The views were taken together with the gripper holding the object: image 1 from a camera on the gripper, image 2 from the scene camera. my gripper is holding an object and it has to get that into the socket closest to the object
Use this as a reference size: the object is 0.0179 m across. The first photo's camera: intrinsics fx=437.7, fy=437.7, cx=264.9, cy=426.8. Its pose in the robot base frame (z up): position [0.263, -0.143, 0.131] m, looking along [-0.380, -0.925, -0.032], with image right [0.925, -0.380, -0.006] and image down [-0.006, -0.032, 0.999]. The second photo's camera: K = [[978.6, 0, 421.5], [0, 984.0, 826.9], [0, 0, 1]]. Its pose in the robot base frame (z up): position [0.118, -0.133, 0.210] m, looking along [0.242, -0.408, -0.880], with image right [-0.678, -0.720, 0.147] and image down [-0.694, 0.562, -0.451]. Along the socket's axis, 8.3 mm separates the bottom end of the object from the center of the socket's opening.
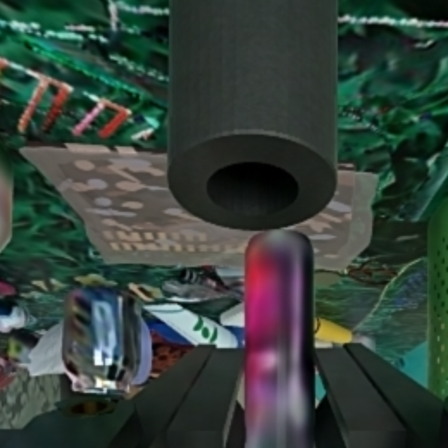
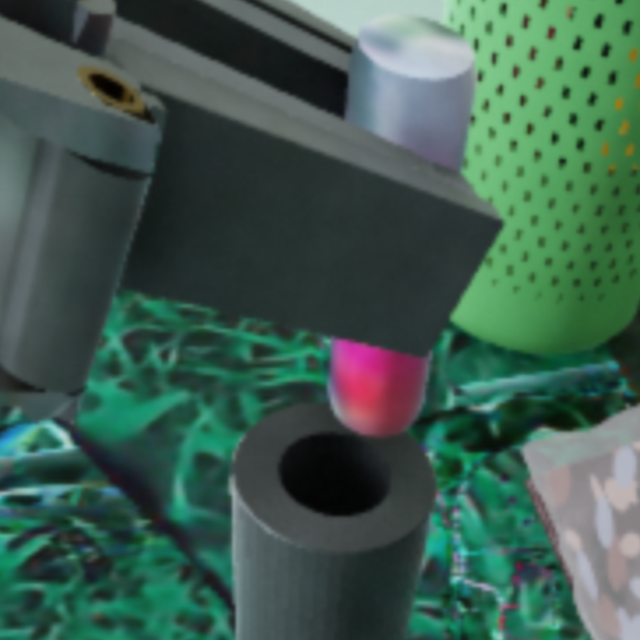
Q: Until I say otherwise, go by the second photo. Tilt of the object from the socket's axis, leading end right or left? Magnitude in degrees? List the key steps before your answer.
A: Leading end at [374, 406]
50 mm back along its center line: [408, 118]
If it were straight, that would be at [410, 119]
The difference has a component of 2.7 px left
At about 6.95 px/mm, that's 2.7 / 6.95 = 0.4 mm
Its rear end leans asin(0.4 / 50) = 0° that way
So: 0°
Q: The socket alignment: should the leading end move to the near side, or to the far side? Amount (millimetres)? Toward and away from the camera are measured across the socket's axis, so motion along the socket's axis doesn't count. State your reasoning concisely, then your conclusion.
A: The second photo: leading end at [374, 406], socket at [335, 473]
The first photo: leading end at [279, 244], socket at [252, 191]
Let g be the gap along the axis, d the offset away from the second photo's camera, and s the offset to the right in the second photo
s ≈ 6.0 mm
In the second photo it looks 12.7 mm out along the axis: 0.73 g + 0.69 d - 0.01 s = 12.7
In the first photo it looks 6.9 mm across the axis (right is positive): 0.93 d - 0.37 s = 6.9
Solving: g = 8.2 mm, d = 9.8 mm
So: 9.8 mm to the near side
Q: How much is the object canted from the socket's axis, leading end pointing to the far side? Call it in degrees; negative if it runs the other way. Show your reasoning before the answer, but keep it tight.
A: If it were straight, the object would be seen about 50° from end-on
It's seen about 51° from end-on
Its rear end leans 51 - 50 = 1° to the far side, so its leading end points to the near side
So: -1
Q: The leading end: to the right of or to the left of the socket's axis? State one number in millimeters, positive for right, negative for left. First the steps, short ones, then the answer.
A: Leading end at [374, 406], socket at [335, 473]
Gap along the axis ≈ 8.3 mm
Pushed straight in, it lands at [370, 441]
Its miss has a component of 30.9 px right
Scale that way ≈ 5.17 px/mm
Offset = 30.9 / 5.17 = 6.0 mm
So: 6.0
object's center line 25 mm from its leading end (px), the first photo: [279, 340]
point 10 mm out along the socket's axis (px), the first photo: [252, 233]
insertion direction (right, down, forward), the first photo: [0.01, -1.00, 0.03]
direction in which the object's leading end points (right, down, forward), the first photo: [0.00, -1.00, 0.04]
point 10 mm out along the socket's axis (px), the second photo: [339, 431]
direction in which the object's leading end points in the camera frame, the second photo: [-0.14, 0.46, 0.88]
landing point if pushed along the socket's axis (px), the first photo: [279, 212]
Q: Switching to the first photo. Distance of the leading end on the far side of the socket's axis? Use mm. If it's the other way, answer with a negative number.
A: 9.4
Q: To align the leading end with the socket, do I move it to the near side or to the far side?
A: near side
